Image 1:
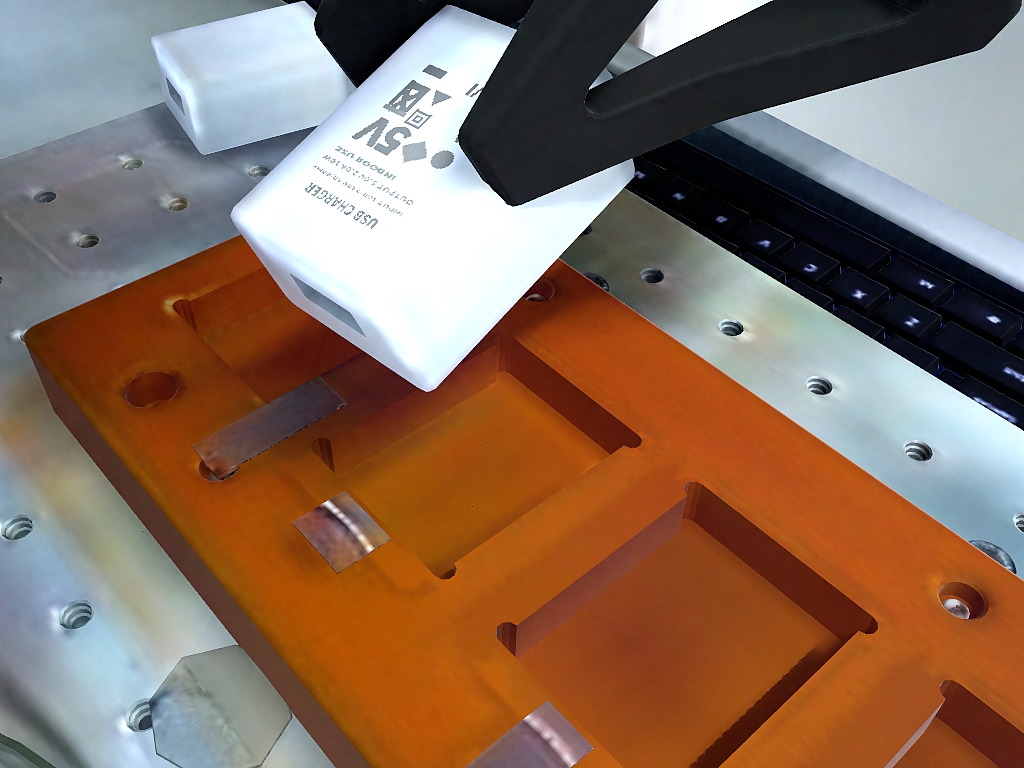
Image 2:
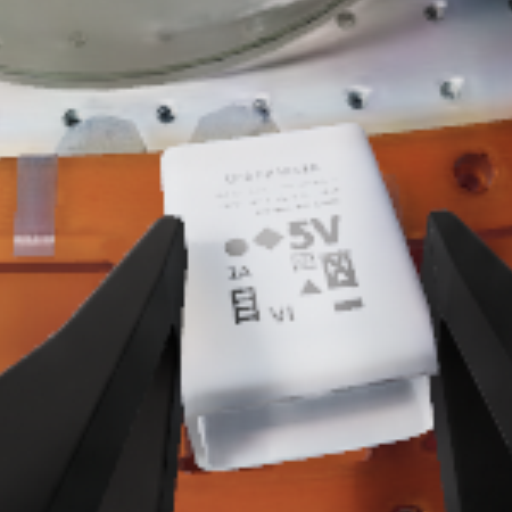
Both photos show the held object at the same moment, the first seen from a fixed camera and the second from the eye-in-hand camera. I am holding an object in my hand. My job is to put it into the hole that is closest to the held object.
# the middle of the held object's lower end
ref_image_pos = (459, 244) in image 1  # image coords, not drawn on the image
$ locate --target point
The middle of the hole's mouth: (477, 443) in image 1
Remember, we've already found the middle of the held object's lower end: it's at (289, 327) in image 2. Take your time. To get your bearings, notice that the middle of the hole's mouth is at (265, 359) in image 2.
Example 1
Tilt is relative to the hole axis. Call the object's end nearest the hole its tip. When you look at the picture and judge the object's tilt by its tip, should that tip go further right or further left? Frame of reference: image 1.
The tip should go further left.
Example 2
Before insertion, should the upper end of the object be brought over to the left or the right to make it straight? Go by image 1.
right
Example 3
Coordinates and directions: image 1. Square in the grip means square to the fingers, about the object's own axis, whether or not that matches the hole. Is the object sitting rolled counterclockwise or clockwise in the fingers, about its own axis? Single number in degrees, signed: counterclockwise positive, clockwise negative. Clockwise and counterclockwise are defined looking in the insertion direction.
+10
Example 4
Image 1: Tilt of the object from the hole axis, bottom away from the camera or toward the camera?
Away
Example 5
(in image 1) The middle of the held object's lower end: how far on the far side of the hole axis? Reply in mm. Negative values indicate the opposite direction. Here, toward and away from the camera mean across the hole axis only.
+4.0
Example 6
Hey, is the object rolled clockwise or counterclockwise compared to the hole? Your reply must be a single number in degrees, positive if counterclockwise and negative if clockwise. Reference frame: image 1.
+6
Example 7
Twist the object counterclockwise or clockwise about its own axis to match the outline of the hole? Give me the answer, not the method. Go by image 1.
Clockwise
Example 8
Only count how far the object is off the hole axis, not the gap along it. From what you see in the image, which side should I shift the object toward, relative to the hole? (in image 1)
The right
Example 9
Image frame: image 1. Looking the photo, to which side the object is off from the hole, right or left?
Left
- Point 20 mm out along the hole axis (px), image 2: (262, 345)
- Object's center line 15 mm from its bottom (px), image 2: (289, 277)
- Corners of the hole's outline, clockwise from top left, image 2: (168, 257), (347, 245), (371, 461), (177, 474)
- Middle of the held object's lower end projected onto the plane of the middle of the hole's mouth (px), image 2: (289, 359)
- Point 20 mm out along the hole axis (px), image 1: (477, 362)
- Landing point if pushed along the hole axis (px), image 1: (462, 426)
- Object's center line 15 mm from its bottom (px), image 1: (429, 176)
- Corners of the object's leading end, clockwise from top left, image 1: (289, 303), (480, 114), (634, 183), (433, 400)
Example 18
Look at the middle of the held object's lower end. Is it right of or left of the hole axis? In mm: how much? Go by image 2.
Right, 4.9 mm
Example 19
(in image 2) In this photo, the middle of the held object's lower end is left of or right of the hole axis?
Right
